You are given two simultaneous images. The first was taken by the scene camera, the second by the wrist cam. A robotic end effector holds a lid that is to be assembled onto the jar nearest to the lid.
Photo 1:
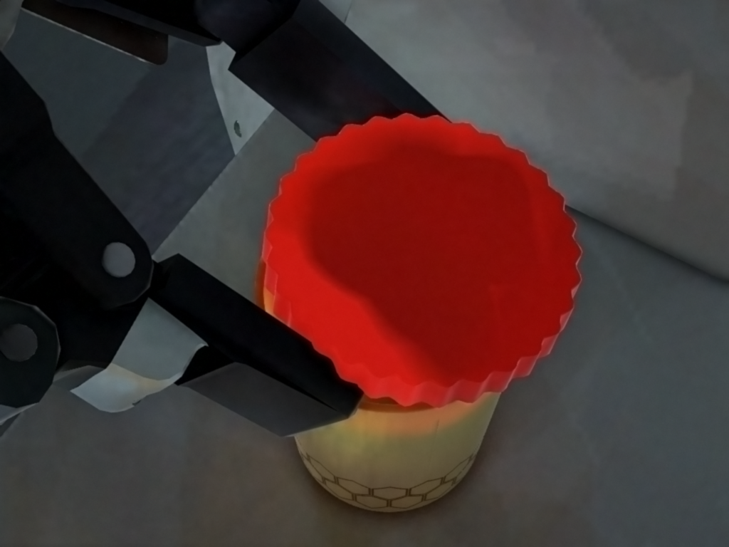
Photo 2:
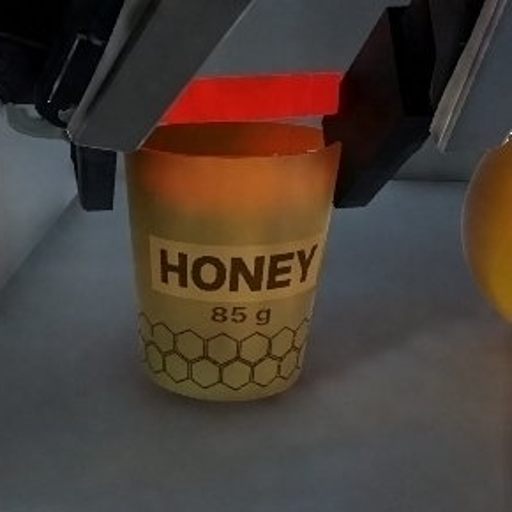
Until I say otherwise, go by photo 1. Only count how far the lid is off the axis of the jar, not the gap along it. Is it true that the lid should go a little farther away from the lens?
No
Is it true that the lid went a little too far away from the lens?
Yes
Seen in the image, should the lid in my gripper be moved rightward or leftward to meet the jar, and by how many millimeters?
Leftward, 3.9 mm
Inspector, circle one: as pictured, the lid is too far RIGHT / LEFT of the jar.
Right
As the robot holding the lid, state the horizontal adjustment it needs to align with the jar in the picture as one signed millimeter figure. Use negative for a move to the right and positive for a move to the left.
+3.9 mm
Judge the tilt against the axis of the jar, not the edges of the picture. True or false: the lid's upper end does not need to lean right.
true
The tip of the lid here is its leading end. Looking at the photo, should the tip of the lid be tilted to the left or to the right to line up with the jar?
To the right.
